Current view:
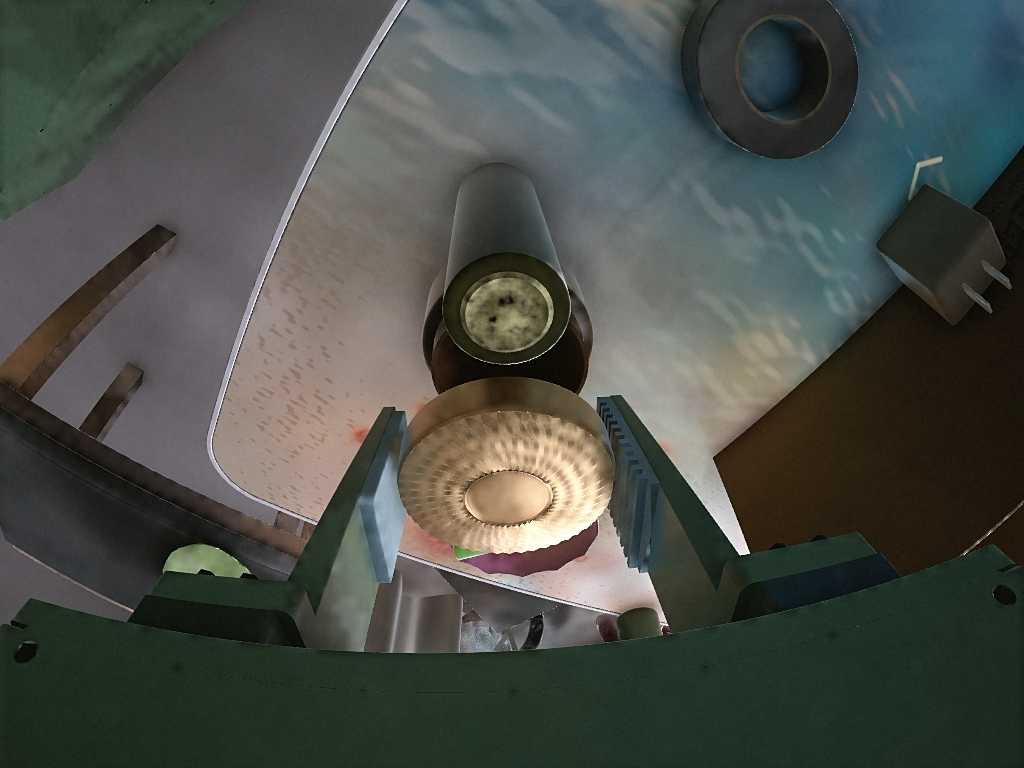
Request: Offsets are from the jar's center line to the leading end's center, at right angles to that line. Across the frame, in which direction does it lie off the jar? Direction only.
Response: left
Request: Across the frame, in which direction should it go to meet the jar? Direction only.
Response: right
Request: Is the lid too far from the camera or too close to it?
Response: Too far from the camera, by 8.1 mm.
